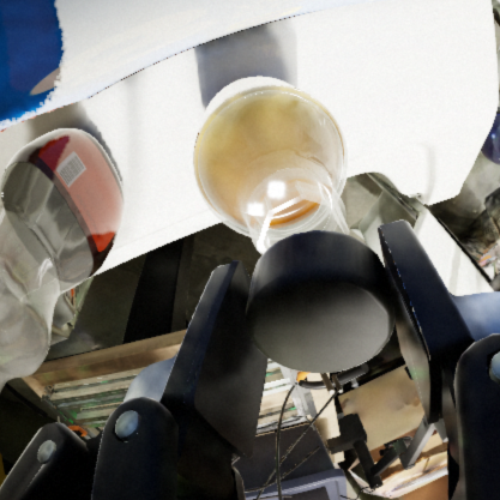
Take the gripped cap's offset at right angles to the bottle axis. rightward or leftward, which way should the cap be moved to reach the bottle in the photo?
rightward
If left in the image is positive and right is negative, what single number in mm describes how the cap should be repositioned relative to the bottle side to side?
-1.5 mm
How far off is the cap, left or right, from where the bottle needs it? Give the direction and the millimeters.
1.5 mm left
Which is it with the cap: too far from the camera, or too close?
Too far from the camera, 2.5 mm.
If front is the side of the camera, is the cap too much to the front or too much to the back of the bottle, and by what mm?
Too much to the back, 2.5 mm.
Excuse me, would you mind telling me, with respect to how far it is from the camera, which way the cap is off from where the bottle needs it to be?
Too far from the camera
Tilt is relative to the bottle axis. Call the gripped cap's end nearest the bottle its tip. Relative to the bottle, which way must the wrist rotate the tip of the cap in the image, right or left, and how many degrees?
Left, 14 degrees
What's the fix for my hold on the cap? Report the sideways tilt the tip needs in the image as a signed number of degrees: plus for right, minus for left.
-14°
